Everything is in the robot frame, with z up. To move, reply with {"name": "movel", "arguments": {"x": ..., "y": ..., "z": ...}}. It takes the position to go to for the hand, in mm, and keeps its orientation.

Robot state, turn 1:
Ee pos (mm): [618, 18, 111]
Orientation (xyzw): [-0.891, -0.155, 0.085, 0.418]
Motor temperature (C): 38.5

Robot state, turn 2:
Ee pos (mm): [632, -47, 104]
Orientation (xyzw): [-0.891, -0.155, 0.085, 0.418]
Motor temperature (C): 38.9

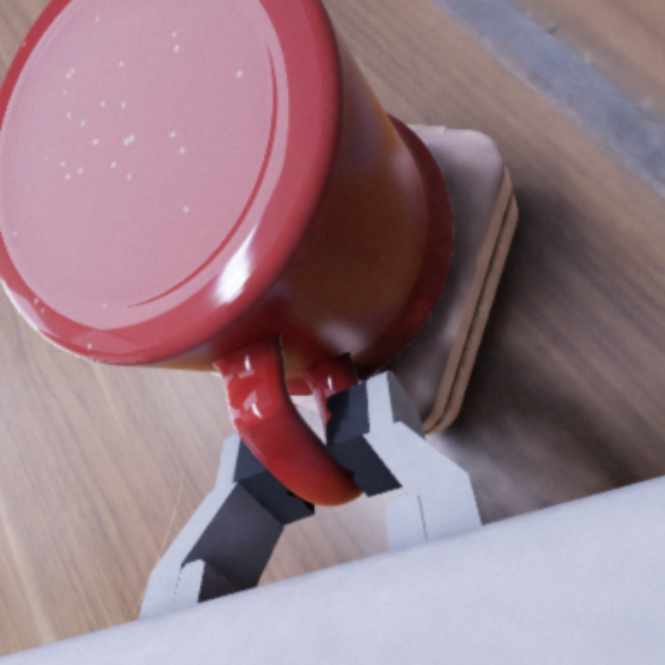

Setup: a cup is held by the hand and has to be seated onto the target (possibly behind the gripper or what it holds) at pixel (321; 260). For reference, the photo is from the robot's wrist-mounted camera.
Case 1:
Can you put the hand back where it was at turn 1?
{"name": "movel", "arguments": {"x": 618, "y": 18, "z": 111}}

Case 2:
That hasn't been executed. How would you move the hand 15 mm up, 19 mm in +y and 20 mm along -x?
{"name": "movel", "arguments": {"x": 612, "y": -28, "z": 119}}

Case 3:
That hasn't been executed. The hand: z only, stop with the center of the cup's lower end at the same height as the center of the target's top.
{"name": "movel", "arguments": {"x": 632, "y": -47, "z": 89}}
